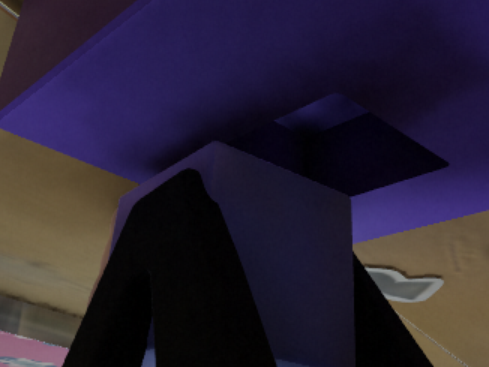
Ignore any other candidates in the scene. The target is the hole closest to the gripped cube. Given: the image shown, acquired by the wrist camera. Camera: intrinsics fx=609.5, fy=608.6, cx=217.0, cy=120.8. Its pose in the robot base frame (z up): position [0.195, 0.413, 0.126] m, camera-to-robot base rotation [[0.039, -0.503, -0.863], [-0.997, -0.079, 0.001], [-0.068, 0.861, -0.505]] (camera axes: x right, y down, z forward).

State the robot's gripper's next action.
Twist the gripped cube 6° clockwise, as seen from its tail end. Move the gripped cube 14.6 mm to the right and 3.4 mm nearer to the camera. Then slide it straight in.
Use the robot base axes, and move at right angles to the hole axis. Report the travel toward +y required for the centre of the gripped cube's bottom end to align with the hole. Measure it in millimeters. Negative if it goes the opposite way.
-14.1
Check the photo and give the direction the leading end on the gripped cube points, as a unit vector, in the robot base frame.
[0.00, -0.02, -1.00]
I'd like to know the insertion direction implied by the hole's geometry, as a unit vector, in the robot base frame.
[0.00, 0.00, -1.00]
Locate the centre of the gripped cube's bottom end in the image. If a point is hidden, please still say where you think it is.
[231, 194]
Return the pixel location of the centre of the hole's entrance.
[318, 162]
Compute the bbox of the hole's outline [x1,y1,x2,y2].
[191, 91, 452, 211]
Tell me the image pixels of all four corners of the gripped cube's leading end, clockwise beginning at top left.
[117, 194], [214, 136], [354, 195], [243, 236]
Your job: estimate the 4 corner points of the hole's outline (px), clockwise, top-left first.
[191, 159], [337, 91], [452, 165], [306, 211]
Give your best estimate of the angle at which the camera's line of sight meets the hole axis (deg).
63
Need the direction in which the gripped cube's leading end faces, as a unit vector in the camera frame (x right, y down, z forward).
[0.09, -0.86, 0.50]
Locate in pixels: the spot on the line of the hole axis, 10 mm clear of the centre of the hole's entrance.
[319, 218]
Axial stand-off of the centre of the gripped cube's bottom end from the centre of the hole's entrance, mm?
5.0 mm
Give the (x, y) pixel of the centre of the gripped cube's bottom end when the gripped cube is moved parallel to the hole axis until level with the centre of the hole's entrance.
[232, 168]
